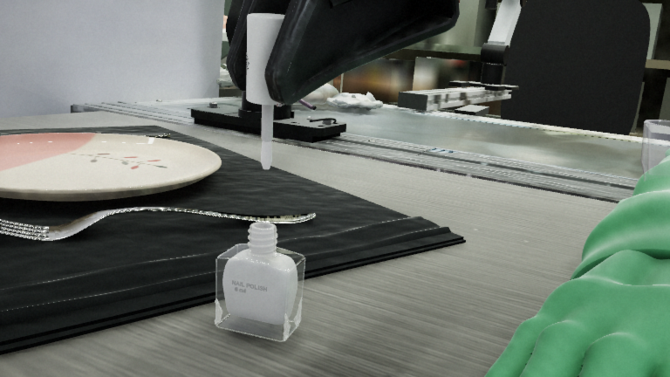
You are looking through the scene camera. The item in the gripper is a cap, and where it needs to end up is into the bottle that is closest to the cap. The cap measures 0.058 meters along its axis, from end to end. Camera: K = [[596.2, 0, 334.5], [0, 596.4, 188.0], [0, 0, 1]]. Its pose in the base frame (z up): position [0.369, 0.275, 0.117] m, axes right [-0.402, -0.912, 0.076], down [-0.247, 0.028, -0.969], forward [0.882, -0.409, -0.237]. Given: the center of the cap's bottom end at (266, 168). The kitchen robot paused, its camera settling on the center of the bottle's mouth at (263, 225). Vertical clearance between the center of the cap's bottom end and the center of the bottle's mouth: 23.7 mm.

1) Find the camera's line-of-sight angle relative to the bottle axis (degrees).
72
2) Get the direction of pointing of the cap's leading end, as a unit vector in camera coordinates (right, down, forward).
[-0.06, 0.93, 0.36]
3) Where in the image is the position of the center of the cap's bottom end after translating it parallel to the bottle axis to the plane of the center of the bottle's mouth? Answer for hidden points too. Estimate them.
(263, 227)
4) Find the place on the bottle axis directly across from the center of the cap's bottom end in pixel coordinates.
(266, 167)
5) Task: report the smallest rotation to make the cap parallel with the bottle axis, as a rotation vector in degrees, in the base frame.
[4, 7, 0]
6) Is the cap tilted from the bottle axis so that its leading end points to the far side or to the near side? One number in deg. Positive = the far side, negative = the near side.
8
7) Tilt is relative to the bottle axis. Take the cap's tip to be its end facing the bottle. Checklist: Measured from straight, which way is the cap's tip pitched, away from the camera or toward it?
The tip is pitched 8° away from the camera.
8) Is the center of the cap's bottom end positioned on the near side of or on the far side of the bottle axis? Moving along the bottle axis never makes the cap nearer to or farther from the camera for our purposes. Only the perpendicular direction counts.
Near side
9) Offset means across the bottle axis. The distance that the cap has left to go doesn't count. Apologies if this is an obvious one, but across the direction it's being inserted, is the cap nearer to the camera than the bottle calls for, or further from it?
nearer
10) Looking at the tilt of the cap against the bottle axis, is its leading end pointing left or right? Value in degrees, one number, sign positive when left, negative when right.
-1
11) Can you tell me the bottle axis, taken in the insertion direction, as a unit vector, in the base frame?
[0.00, 0.00, -1.00]
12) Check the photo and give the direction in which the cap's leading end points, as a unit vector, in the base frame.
[0.12, -0.06, -0.99]
